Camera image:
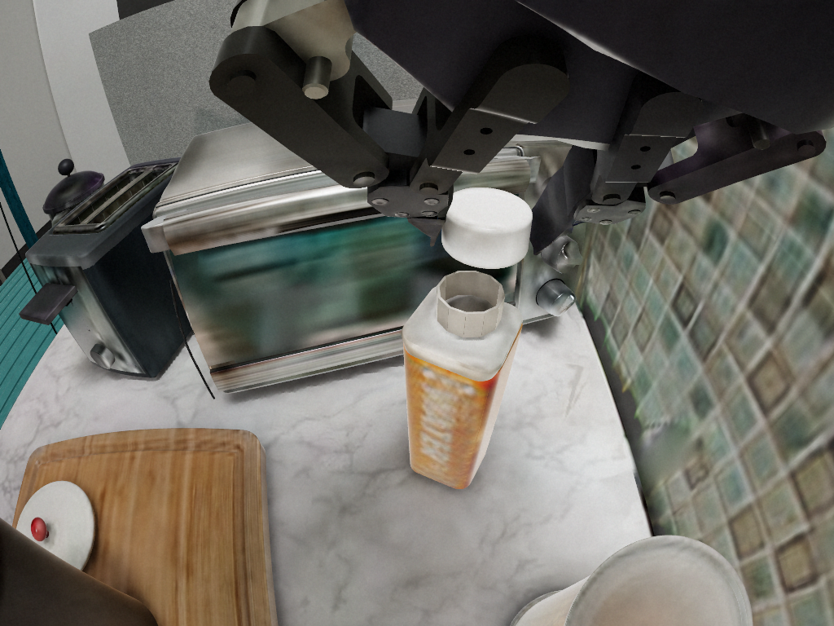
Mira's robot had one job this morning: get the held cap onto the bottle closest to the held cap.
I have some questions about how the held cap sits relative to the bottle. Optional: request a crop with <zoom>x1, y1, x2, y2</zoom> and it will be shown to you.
<zoom>390, 160, 580, 350</zoom>
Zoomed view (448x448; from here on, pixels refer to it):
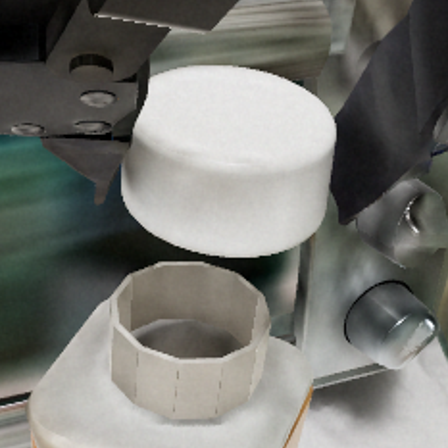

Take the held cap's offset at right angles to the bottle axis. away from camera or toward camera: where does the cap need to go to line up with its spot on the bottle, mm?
away from camera, 1.9 mm

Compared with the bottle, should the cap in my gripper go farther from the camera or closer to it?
It should go farther from the camera.

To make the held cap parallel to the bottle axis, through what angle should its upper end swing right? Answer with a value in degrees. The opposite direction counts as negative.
-1

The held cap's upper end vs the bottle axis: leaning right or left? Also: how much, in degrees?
1 deg right
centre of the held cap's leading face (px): (223, 198)
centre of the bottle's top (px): (190, 309)
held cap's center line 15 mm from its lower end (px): (231, 135)
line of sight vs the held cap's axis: 57 deg
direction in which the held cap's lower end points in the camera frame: [0.00, 0.73, 0.69]
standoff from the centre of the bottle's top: 31.9 mm
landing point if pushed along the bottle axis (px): (209, 317)
